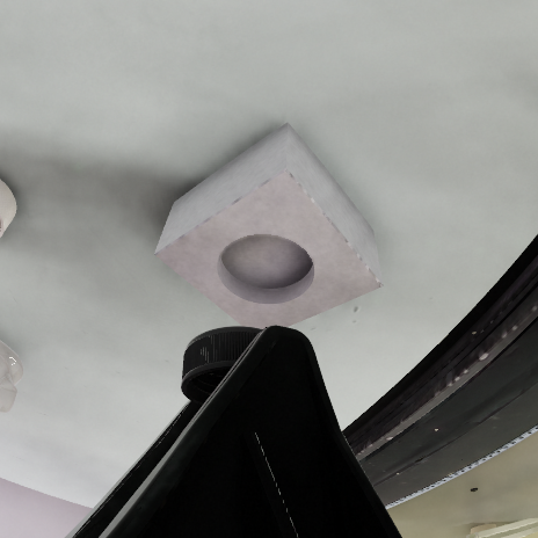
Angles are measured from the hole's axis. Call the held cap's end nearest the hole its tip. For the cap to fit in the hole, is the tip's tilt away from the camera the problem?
No
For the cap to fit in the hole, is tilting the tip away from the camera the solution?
Yes
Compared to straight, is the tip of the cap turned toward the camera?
Yes
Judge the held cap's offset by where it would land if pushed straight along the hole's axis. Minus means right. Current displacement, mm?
6 mm
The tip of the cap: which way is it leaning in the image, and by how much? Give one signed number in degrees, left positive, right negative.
8°
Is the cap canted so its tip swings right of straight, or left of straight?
Left
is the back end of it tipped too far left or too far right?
right
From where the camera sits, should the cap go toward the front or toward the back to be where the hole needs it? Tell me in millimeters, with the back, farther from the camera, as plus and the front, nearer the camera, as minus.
-2 mm
